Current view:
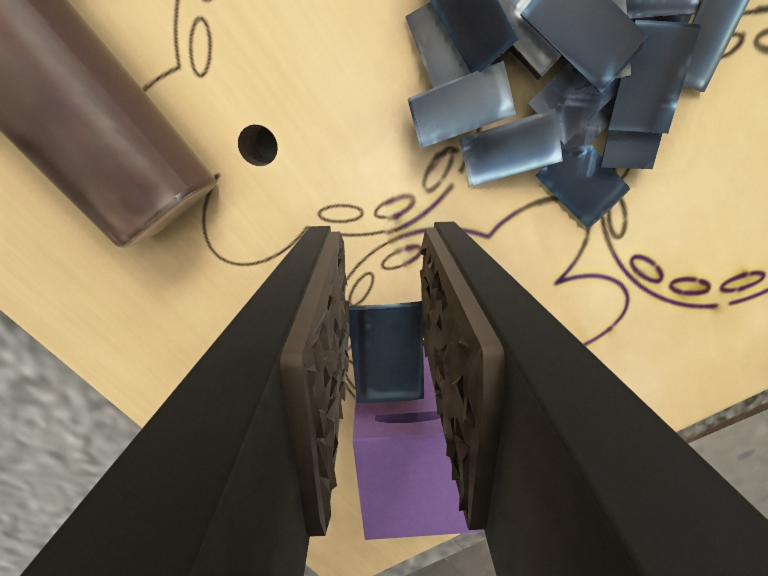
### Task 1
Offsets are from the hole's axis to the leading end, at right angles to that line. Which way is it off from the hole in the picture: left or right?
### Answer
Left
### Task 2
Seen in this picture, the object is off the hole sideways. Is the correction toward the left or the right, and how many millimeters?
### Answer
Toward the right, 4.6 mm
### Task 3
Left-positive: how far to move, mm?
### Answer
-4.6 mm
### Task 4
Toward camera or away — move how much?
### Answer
3.7 mm away from the camera.
